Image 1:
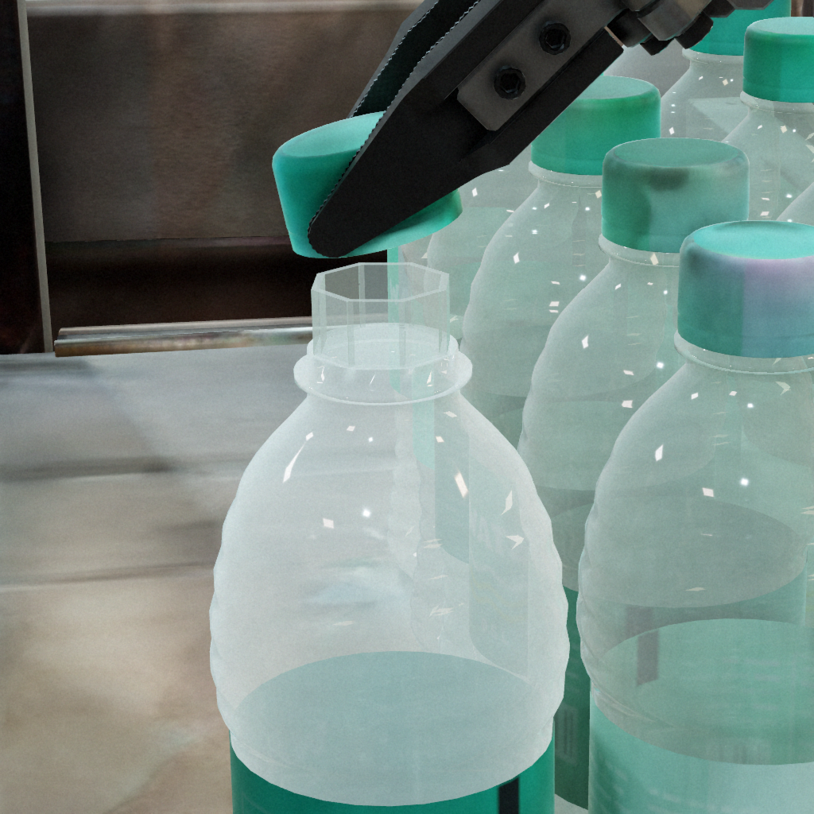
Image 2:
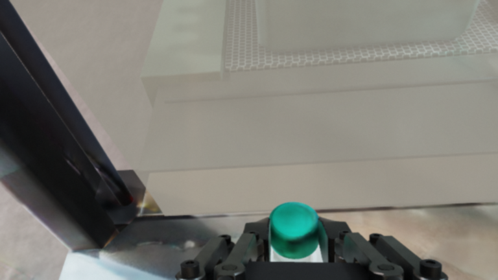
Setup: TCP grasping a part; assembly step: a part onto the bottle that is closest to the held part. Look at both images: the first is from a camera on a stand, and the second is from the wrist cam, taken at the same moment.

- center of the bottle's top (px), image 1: [381, 281]
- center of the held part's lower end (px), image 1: [378, 229]
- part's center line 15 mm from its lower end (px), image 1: [358, 147]
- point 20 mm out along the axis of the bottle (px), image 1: [378, 170]
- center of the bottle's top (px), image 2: [292, 245]
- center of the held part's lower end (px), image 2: [293, 238]
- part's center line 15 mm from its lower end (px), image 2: [294, 221]
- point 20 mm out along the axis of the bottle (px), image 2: [292, 230]
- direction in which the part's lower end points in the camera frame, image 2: [0.07, 0.80, 0.59]
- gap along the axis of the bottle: 9.3 mm
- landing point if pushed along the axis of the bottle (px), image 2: [293, 245]
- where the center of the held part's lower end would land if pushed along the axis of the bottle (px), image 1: [379, 280]

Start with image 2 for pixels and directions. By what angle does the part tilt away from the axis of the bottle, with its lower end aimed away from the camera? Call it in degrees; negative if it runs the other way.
-12

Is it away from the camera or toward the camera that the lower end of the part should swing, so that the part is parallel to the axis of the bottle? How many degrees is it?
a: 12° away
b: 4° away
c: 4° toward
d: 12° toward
a

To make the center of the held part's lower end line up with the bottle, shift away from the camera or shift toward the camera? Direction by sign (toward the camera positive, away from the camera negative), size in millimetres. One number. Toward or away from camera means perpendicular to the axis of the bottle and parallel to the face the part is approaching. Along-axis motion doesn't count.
0.3

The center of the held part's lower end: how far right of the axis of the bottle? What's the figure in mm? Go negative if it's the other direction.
0.9

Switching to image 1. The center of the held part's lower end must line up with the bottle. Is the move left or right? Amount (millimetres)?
right, 0.3 mm
